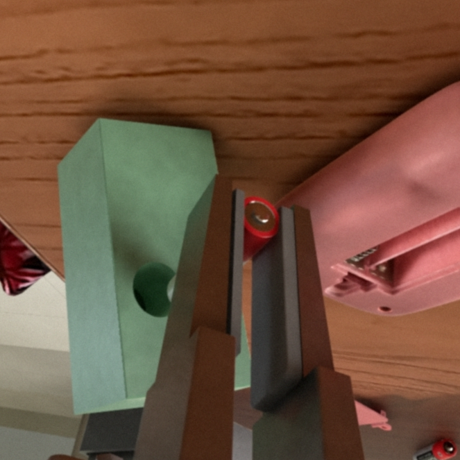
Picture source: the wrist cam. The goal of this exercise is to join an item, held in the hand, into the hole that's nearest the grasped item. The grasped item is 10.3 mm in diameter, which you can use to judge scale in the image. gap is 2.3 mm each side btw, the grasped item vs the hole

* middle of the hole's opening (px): (157, 289)
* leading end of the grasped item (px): (184, 294)
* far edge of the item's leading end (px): (198, 286)
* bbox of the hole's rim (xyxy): [132, 262, 182, 317]
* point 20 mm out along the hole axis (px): (195, 268)
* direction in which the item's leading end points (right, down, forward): [-0.37, 0.57, 0.73]
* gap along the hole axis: 3.5 mm
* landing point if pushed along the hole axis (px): (178, 297)
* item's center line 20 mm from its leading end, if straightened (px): (224, 274)
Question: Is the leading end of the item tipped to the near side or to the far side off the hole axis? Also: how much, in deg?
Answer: 1° to the far side
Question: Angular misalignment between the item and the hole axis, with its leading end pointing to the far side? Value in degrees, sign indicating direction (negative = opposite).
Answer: +1
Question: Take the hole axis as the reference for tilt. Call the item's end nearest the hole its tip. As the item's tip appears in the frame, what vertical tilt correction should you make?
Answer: Tip tilted up
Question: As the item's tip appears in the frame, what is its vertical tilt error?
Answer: Tip tilted down
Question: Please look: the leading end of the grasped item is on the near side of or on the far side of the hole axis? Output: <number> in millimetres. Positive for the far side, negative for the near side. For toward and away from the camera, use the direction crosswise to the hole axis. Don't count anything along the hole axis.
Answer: +4.4
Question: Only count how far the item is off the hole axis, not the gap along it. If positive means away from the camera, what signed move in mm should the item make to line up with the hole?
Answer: -4.4 mm
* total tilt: 10°
